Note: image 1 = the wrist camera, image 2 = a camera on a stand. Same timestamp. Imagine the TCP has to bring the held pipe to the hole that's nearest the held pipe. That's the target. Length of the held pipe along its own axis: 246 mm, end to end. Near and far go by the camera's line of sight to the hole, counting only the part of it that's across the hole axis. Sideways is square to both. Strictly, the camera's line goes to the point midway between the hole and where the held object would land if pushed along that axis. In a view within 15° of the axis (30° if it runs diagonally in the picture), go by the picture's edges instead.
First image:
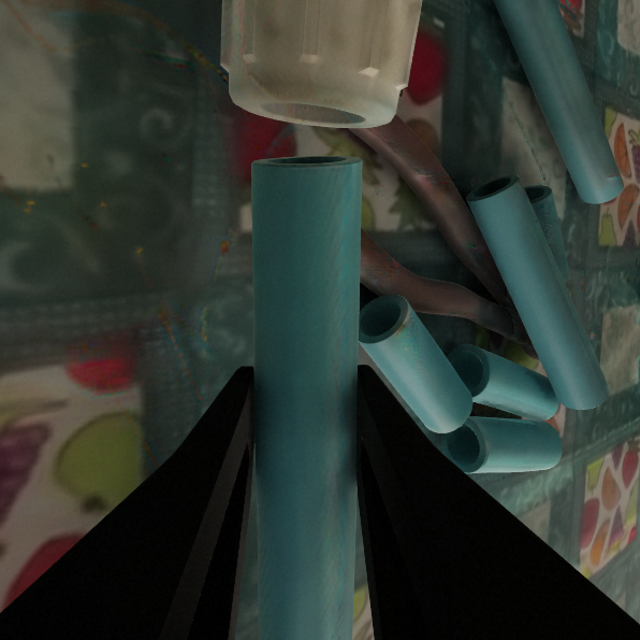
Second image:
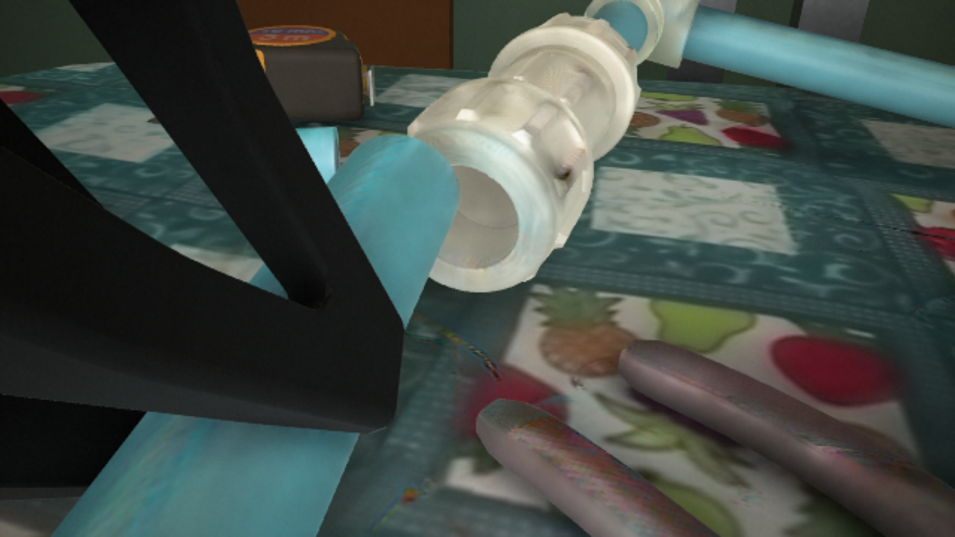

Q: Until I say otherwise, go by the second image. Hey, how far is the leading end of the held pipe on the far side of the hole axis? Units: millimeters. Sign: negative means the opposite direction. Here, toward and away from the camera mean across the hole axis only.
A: -3.2

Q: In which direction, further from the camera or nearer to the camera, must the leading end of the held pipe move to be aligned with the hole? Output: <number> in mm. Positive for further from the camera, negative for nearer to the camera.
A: 3.2

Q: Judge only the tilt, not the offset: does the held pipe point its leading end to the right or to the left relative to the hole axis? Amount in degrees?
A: Left, 8°

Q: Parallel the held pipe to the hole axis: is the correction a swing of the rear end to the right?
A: No

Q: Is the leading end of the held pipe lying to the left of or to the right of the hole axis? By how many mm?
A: Left, 11.8 mm

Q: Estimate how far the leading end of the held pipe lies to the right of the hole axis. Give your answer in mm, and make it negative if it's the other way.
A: -11.8
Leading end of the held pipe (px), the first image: [307, 157]
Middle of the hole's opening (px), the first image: [312, 114]
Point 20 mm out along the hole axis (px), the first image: [302, 208]
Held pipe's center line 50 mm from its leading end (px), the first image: [305, 400]
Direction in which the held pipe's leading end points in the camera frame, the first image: [0.01, -0.98, -0.18]
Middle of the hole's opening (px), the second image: [461, 219]
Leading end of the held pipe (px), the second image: [402, 187]
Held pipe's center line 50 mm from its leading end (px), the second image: [288, 378]
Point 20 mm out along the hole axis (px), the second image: [419, 271]
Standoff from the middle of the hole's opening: 10.0 mm
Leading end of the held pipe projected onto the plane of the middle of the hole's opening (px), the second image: [424, 165]
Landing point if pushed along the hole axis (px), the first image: [312, 103]

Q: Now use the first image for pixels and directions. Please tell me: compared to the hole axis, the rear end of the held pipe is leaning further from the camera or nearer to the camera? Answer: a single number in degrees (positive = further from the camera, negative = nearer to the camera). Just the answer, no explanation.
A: 7

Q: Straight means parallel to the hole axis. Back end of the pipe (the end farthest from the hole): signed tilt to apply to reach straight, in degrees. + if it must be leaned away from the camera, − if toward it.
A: -7°

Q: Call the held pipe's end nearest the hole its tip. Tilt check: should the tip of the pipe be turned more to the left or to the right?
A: right

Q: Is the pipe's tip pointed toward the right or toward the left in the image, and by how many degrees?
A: Toward the left, 6°
